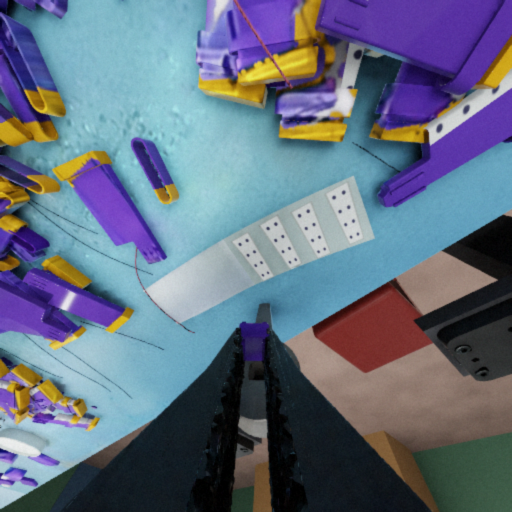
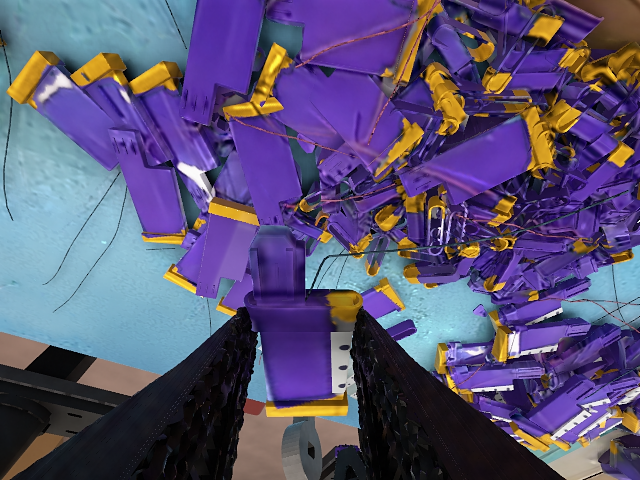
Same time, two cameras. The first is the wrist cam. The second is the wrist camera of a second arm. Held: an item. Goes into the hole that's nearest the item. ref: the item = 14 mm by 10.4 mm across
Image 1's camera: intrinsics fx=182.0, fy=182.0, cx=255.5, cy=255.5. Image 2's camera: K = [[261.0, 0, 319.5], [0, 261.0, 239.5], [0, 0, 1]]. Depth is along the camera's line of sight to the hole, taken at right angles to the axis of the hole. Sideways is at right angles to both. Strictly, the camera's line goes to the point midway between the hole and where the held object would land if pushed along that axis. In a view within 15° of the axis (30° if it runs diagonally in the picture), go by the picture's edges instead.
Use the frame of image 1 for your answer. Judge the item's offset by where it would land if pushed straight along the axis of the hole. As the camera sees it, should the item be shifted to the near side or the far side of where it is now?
the far side
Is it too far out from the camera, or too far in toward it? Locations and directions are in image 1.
Too far in toward the camera, 7.2 mm.
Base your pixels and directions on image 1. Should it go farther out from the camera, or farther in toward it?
Farther out from the camera, 7.2 mm.
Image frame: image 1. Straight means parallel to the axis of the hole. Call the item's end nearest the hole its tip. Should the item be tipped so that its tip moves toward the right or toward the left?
Its tip should move toward the right.
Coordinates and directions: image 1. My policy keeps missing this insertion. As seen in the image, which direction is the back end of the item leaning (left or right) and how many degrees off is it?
Right, 7.1 degrees
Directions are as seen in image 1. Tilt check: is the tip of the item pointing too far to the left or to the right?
left
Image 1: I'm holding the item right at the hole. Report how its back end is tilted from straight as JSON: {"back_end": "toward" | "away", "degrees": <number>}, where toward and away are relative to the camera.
{"back_end": "toward", "degrees": 12.3}
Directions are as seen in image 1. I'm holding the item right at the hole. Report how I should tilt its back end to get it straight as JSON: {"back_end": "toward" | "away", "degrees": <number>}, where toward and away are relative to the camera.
{"back_end": "away", "degrees": 12.3}
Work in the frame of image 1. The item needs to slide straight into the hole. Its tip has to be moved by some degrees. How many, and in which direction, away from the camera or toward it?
12.3 degrees, toward the camera.
